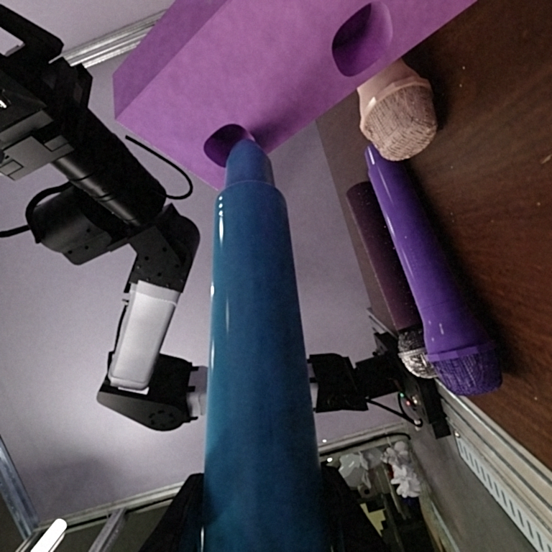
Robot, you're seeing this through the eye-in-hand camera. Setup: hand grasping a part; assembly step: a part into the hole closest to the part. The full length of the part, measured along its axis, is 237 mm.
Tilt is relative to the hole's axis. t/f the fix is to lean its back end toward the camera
false
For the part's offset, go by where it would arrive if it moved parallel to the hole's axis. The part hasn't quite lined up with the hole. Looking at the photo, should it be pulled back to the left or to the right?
It should be pulled back to the left.
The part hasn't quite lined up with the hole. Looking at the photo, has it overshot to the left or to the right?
It has overshot to the right.
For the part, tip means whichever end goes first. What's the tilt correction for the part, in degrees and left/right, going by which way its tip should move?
10.2° left
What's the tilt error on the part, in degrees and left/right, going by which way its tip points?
10.2° right
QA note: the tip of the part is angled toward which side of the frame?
Right
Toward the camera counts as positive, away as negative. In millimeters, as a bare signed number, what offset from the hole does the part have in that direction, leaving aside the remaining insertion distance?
-3
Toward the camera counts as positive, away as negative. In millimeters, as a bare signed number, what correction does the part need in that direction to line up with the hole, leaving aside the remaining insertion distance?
3
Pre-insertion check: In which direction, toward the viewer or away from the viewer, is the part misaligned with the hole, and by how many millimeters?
Away from the viewer, 3 mm
